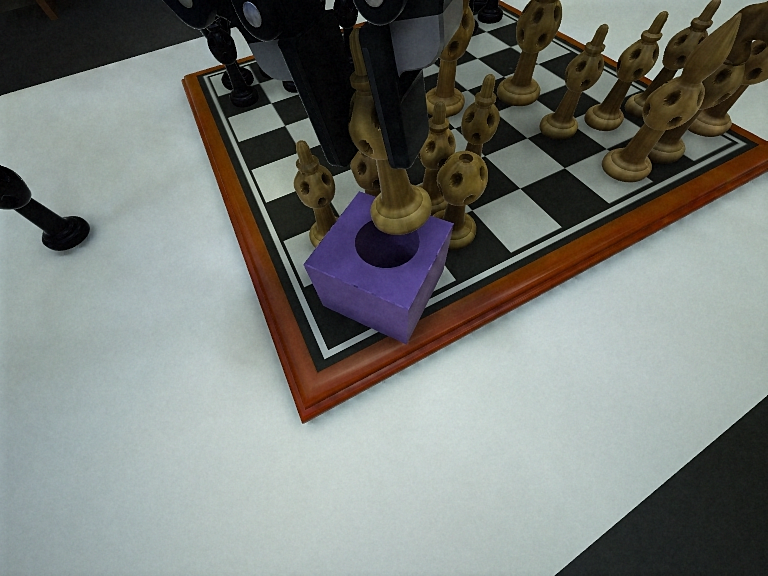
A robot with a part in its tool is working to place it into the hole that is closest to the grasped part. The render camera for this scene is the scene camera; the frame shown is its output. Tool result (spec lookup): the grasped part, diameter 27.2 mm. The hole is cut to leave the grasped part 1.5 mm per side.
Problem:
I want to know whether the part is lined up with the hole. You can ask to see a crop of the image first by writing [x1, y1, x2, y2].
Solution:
[170, 0, 580, 410]
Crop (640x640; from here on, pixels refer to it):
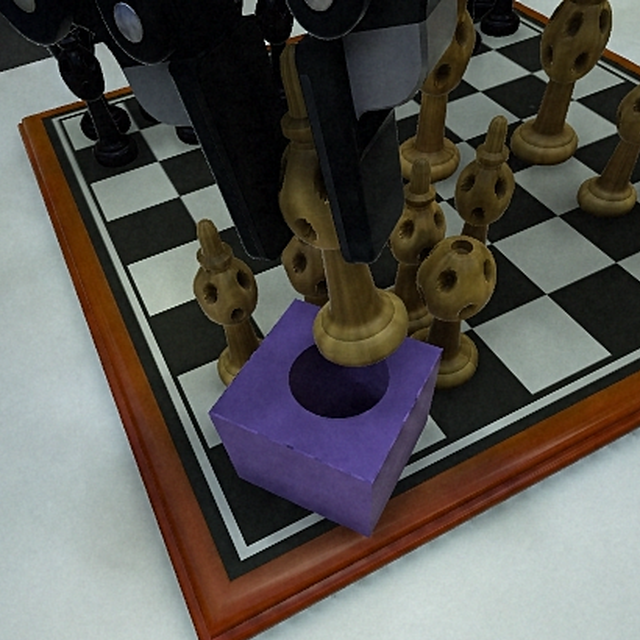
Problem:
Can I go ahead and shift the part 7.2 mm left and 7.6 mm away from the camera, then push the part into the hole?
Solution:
No. That move goes the wrong way. Swing the part's back end 10.3 degrees right and 3.6 degrees toward the camera, pivoting on its bottom. Move the part 7.2 mm left and 7.6 mm toward the camera. Then guide it straight in.
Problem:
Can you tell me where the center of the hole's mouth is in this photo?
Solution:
(338, 376)
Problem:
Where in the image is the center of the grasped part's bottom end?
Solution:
(362, 333)
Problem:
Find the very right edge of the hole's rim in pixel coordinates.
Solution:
(389, 374)
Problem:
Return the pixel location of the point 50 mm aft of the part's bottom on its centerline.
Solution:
(318, 154)
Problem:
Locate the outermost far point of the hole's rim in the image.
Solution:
(338, 338)
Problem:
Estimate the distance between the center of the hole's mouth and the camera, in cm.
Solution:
14.6 cm
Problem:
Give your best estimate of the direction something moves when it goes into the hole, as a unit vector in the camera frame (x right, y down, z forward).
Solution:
[0.05, 0.50, 0.87]
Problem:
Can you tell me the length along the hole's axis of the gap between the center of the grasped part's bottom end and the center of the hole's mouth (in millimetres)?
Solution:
9.7 mm
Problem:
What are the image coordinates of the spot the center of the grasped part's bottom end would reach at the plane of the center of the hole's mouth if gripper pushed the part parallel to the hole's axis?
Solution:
(361, 355)
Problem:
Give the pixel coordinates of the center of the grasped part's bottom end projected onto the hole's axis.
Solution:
(337, 354)
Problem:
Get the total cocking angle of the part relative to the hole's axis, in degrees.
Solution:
10.9 degrees
